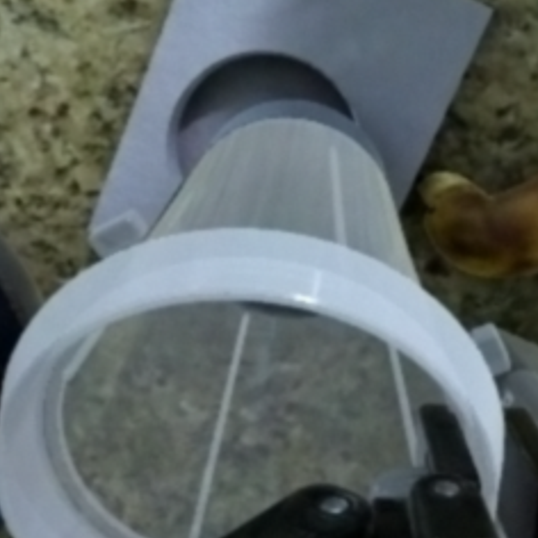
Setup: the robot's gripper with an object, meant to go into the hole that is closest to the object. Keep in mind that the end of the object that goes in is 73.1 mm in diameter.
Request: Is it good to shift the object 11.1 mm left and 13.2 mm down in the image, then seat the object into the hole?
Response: Not yet. That move goes the wrong way. Swing the object's back end 2.2° right and 15.7° up in the image, pivoting on its leading end. Shift the object 11.1 mm left and 13.2 mm up in the image. Then push it straight in.
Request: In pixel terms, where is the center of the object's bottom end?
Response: (293, 191)
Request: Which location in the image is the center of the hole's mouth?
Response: (264, 153)
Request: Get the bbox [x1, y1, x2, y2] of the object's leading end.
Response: [199, 99, 386, 272]
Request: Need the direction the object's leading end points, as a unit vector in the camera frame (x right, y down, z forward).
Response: [0.00, -0.50, 0.87]
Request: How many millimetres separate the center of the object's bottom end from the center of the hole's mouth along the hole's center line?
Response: Hard to tell from nearly end-on: roughly 1 to 32 mm. A side view would settle it.
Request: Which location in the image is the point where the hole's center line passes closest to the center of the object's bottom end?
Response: (262, 155)
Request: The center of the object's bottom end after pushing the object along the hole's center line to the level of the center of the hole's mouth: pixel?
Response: (294, 187)
